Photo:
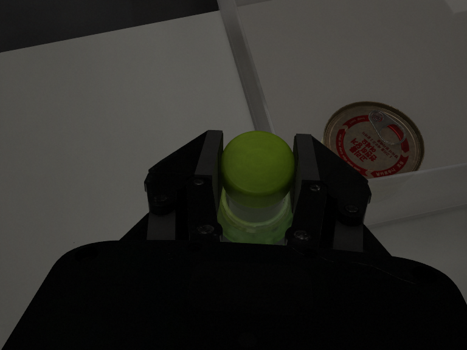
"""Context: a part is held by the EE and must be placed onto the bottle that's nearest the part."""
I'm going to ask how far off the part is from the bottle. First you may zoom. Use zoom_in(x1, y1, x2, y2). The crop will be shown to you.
zoom_in(170, 100, 310, 240)
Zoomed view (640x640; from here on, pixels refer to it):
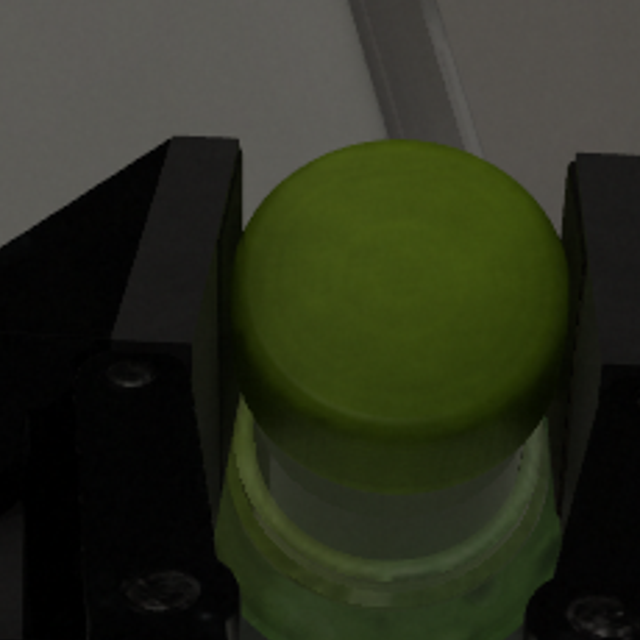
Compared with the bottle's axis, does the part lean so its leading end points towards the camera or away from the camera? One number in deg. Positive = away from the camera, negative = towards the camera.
1
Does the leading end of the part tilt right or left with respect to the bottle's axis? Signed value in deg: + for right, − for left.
1
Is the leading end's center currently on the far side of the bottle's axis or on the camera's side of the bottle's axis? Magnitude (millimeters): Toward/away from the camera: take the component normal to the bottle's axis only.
3.5 mm to the far side
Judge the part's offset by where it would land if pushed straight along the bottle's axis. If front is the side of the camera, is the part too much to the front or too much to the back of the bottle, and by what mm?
Too much to the back, 3.5 mm.
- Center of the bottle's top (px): (392, 386)
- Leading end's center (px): (397, 341)
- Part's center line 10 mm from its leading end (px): (399, 290)
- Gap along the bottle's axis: 2.3 mm
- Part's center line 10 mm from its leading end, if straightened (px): (401, 289)
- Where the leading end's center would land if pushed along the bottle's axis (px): (396, 352)
